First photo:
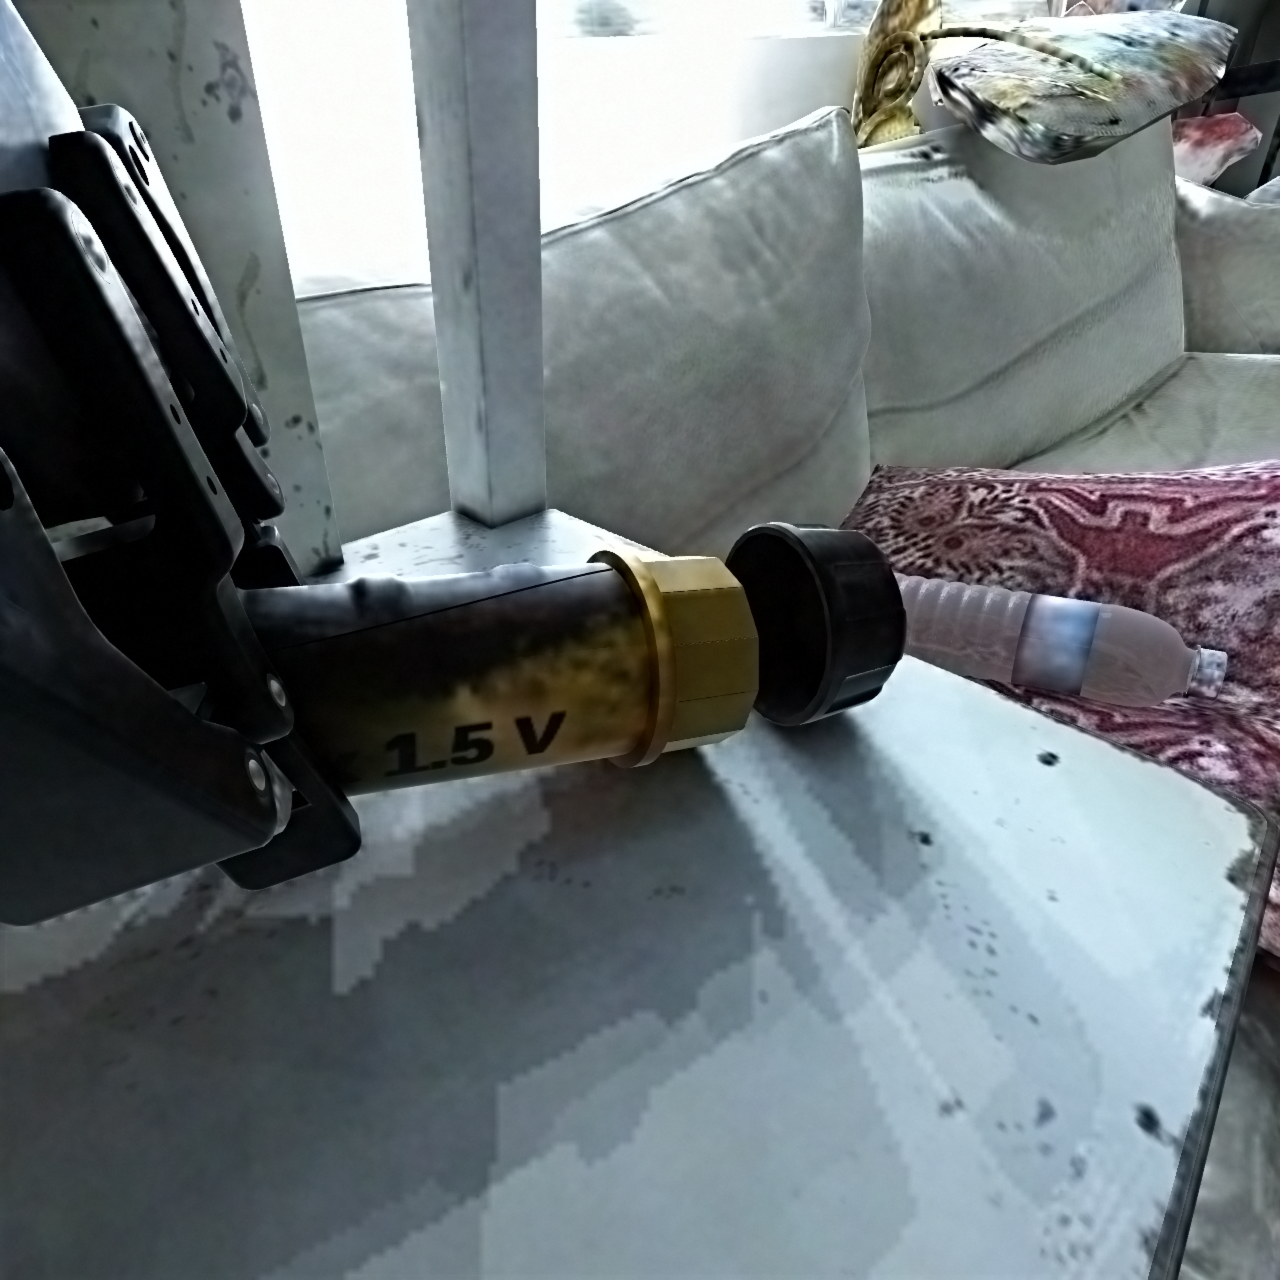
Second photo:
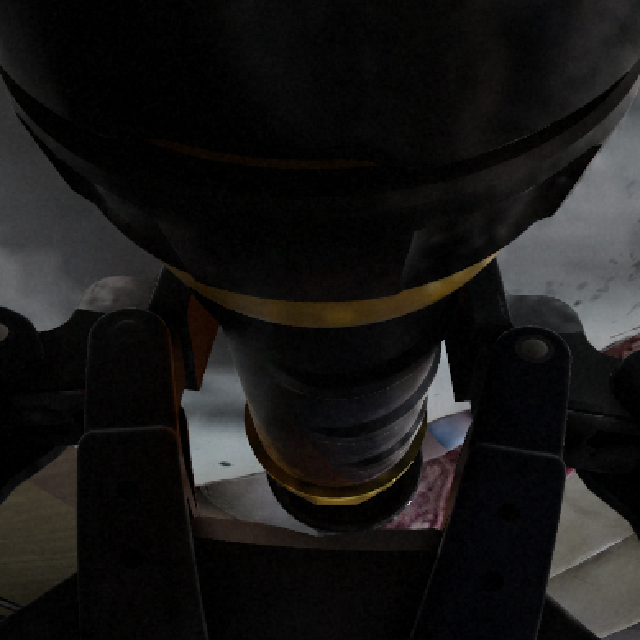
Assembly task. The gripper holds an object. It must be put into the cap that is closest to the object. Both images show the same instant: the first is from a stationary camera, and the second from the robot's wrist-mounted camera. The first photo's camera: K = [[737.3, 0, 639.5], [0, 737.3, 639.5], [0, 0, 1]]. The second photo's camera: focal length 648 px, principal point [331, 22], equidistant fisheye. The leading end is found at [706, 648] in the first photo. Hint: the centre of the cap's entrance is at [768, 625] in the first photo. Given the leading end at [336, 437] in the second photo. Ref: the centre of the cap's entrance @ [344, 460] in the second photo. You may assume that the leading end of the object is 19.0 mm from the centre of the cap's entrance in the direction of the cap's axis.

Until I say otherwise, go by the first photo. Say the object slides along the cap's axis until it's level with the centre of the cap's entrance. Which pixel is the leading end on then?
[771, 637]

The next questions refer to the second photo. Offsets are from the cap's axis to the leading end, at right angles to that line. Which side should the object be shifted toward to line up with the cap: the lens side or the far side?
the lens side

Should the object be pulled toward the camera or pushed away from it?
pulled

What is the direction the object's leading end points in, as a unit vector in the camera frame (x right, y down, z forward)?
[0.02, 0.79, 0.61]

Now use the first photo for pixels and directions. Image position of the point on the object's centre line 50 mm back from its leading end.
[507, 671]

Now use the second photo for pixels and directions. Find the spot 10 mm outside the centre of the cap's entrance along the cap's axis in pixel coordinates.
[344, 451]

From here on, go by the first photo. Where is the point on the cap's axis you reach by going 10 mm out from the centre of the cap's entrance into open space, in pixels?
[734, 631]

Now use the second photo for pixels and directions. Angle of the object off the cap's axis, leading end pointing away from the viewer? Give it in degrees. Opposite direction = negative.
3

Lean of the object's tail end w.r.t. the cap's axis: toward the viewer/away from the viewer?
Toward

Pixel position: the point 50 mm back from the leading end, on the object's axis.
[334, 383]

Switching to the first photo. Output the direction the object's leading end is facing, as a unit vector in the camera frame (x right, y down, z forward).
[0.90, -0.10, 0.43]

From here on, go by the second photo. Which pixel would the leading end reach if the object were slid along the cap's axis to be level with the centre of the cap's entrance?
[336, 455]

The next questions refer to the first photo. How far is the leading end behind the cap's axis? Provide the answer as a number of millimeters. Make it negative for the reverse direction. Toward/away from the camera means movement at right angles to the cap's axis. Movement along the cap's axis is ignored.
-0.6

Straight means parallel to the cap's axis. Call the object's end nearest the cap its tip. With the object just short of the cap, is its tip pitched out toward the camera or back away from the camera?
Back away from the camera

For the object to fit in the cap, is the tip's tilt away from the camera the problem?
Yes
